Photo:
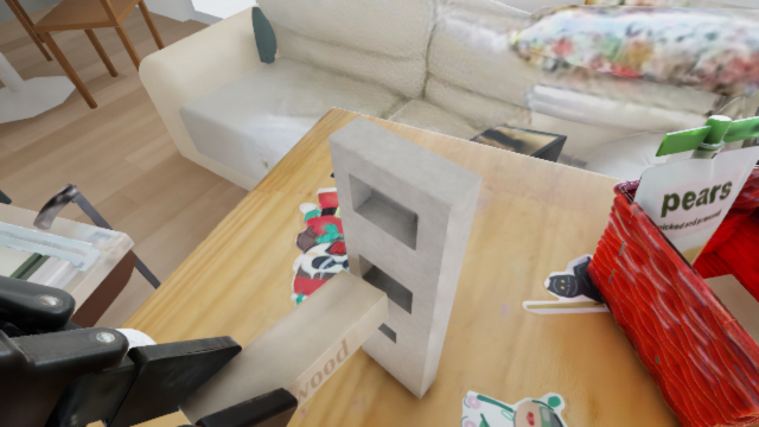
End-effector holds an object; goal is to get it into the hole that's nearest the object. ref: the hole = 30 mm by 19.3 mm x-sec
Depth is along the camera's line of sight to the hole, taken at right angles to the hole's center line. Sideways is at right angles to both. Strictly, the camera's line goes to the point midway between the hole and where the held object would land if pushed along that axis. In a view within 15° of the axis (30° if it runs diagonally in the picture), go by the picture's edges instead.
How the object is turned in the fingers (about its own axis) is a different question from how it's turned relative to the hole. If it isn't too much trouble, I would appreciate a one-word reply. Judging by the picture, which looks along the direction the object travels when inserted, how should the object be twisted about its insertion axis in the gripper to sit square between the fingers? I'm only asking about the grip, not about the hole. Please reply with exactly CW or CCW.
CW

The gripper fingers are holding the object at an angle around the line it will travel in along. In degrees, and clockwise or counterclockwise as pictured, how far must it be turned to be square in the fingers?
11 degrees, clockwise

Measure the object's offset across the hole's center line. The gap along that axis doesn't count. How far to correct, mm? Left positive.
-3.5 mm

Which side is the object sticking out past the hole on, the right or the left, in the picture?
left

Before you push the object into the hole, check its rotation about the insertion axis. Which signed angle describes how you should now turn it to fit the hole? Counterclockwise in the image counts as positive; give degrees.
-11°

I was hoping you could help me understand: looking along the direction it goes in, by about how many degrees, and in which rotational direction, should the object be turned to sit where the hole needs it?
11° clockwise

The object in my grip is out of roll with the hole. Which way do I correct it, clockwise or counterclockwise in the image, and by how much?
Clockwise, by 11°.

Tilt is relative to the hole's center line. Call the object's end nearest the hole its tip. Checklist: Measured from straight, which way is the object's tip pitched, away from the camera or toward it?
The tip is pitched 9° away from the camera.
